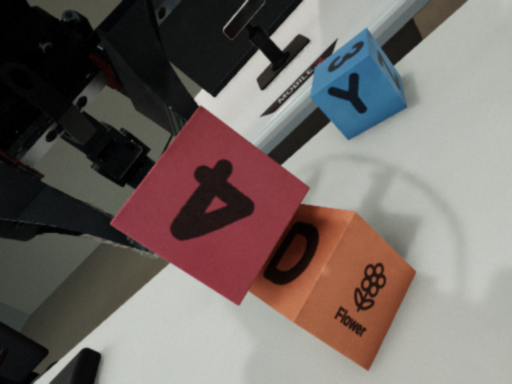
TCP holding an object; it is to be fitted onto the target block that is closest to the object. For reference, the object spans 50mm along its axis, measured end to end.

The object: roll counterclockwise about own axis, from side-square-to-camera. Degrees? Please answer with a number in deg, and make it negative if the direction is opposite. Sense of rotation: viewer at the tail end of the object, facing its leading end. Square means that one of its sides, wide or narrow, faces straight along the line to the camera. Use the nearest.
7.6

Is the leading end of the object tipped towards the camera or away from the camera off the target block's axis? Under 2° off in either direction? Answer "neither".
Towards

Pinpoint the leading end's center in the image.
[256, 241]

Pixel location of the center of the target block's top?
[289, 250]

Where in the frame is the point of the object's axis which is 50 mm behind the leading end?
[157, 173]

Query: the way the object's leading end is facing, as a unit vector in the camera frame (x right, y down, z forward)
[0.80, 0.58, 0.18]

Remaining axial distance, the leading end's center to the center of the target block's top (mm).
16.8 mm

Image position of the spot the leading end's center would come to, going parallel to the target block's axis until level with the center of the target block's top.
[282, 260]

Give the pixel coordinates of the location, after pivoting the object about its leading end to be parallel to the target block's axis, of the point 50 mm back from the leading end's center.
[161, 169]
